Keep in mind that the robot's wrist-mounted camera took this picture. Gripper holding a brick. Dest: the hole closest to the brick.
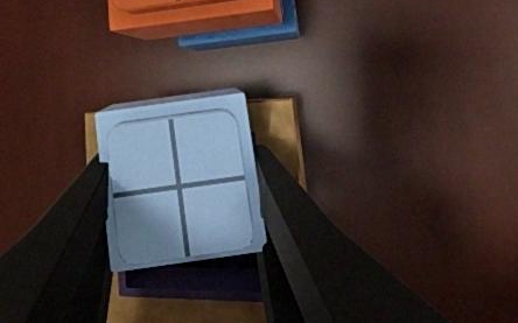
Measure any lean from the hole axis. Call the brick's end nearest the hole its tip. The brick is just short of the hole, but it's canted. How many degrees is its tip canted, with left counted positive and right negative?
+15.6°
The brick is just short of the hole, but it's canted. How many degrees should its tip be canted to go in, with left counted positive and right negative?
-15.6°
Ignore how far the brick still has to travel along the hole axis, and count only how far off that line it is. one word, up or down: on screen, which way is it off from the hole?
up
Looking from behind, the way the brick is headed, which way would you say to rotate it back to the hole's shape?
Clockwise.
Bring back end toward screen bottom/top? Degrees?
Toward screen top, 2.2°
